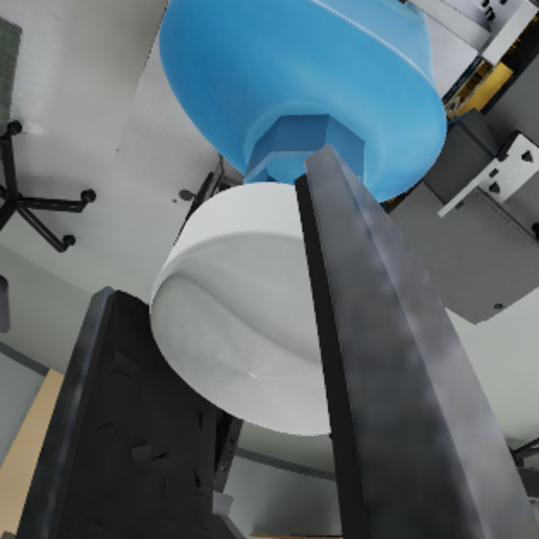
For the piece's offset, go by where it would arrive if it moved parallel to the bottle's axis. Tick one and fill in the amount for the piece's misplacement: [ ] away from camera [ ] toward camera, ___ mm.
Toward camera, 4.6 mm
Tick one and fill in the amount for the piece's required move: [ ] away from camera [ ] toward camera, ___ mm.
Away from camera, 4.6 mm
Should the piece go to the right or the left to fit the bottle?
It should go to the right.
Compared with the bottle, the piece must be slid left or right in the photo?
Right
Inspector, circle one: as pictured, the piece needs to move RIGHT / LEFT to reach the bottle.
Right
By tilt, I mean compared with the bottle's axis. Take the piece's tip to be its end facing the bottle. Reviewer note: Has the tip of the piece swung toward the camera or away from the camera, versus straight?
The tip has swung 18° away from the camera.
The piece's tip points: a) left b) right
a
